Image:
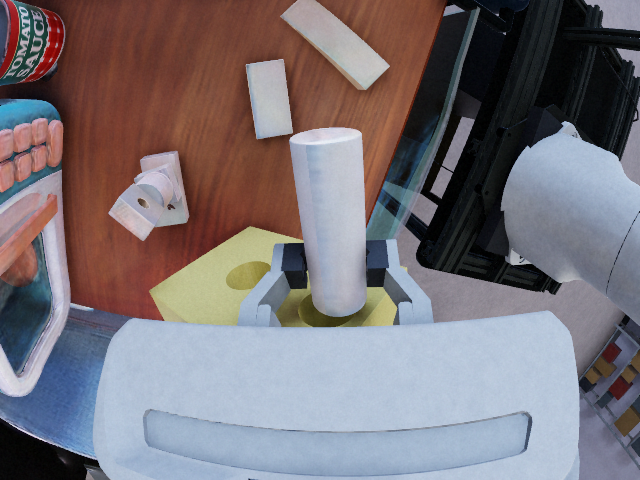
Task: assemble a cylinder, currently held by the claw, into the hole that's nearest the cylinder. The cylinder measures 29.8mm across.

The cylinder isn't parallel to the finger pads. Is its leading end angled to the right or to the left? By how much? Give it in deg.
Right, 1°
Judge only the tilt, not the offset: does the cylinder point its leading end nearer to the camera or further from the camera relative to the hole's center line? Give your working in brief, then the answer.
Leading end at (339, 297)
50 mm back along its center line: (332, 217)
If it were straight, that would be at (329, 215)
The difference has a component of 2.0 px nearer to the camera
At about 0.92 px/mm, that's 2.0 / 0.92 = 2.2 mm
Its tail end leans asin(2.2 / 50) = 3° that way, so its leading end points further from the camera
So: Further
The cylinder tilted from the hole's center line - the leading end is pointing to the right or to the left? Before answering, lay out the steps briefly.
Leading end at (339, 297)
50 mm back along its center line: (332, 217)
If it were straight, that would be at (329, 215)
The difference has a component of 3.4 px to the right
At about 2.16 px/mm, that's 3.4 / 2.16 = 1.6 mm
Its tail end leans asin(1.6 / 50) = 2° that way, so its leading end points to the left
So: Left
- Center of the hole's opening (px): (327, 306)
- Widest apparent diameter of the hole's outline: 60 px
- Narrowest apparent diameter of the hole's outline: 40 px
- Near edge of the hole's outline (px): (330, 328)
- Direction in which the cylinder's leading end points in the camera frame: [0.10, 0.85, 0.52]
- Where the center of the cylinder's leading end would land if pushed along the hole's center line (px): (340, 306)
